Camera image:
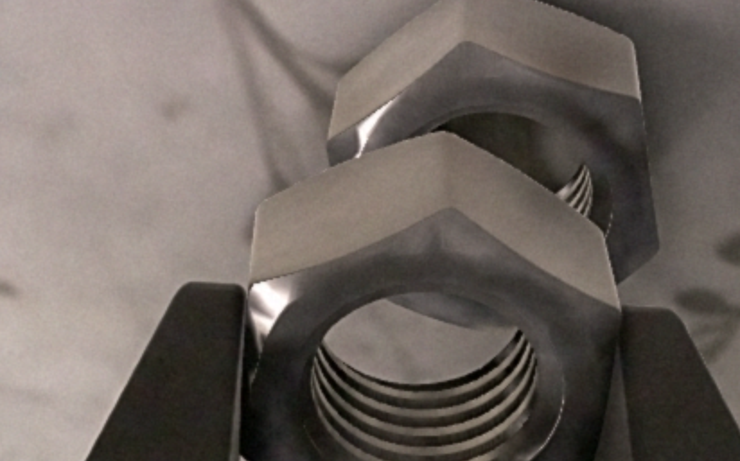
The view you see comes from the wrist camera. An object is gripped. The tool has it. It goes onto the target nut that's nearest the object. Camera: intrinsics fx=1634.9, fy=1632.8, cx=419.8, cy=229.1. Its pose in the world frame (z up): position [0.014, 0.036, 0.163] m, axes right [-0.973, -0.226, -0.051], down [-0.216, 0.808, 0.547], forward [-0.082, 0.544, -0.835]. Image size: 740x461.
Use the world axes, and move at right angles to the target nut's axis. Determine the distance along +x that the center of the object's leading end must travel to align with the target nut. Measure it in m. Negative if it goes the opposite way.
-0.0047
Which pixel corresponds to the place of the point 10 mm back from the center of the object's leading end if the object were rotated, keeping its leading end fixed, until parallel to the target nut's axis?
(412,381)
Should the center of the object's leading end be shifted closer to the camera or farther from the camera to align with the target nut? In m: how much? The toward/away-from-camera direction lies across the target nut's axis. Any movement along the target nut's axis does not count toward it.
0.0005 m closer
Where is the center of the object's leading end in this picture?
(420,289)
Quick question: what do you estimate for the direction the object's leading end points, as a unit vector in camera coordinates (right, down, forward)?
[-0.03, -0.53, 0.85]
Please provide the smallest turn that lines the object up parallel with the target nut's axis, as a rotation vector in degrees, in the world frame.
[-2, 4, 0]
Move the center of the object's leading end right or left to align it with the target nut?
right
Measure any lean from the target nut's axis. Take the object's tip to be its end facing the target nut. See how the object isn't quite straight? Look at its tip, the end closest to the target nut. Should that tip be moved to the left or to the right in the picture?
Right
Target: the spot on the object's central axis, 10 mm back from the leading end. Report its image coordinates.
(425,378)
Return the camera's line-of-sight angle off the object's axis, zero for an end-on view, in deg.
34
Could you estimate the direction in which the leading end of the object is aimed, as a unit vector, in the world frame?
[0.07, 0.04, -1.00]
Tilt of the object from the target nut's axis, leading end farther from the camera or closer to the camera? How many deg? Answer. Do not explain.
2° farther
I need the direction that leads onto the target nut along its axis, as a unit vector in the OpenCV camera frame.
[0.05, -0.55, 0.84]
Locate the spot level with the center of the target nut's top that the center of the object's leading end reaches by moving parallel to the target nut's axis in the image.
(427,210)
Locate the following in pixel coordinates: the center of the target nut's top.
(494,207)
